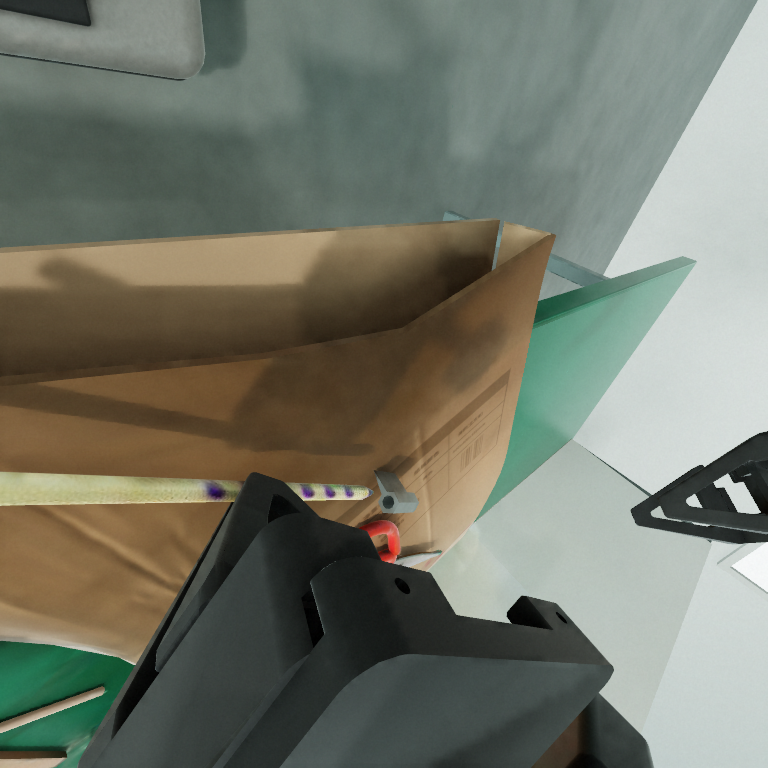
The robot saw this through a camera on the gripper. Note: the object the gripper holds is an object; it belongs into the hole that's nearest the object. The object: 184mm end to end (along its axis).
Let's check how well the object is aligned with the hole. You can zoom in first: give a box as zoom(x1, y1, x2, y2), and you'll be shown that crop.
zoom(320, 440, 430, 550)
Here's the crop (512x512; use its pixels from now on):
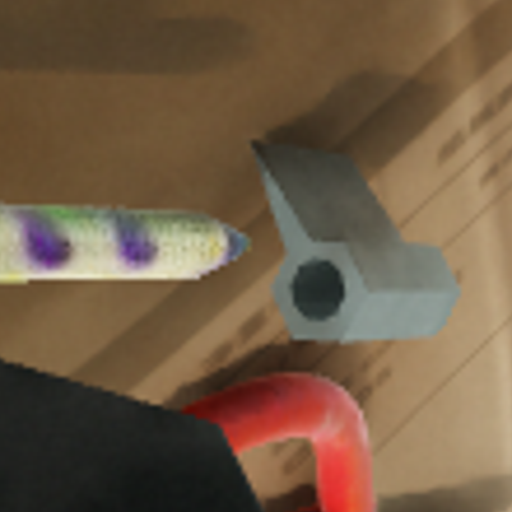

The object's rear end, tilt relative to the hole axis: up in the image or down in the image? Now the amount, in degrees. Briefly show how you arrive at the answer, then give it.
Leading end at (245, 244)
30 mm back along its center line: (93, 242)
If it were straight, that would be at (107, 238)
The difference has a component of 4.8 px down in the image
At about 9.95 px/mm, that's 4.8 / 9.95 = 0.5 mm
Its rear end leans asin(0.5 / 30) = 1° that way, so its leading end points up in the image
Final answer: down, 1°

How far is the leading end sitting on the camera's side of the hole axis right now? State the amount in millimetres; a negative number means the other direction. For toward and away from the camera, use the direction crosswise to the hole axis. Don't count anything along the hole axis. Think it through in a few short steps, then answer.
Leading end at (245, 244), hole at (317, 289)
Gap along the axis ≈ 28.3 mm
Pushed straight in, it lands at (348, 249)
Its miss has a component of 29.9 px towards the camera
Scale that way ≈ 6.77 px/mm
Offset = 29.9 / 6.77 = 4.4 mm
Final answer: 4.4

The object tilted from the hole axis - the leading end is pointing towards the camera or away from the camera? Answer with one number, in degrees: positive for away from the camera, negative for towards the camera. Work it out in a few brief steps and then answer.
Leading end at (245, 244)
30 mm back along its center line: (93, 242)
If it were straight, that would be at (107, 238)
The difference has a component of 14.0 px away from the camera
At about 8.03 px/mm, that's 14.0 / 8.03 = 1.7 mm
Its rear end leans asin(1.7 / 30) = 3° that way, so its leading end points towards the camera
Final answer: -3
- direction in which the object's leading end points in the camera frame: [0.51, 0.24, 0.83]
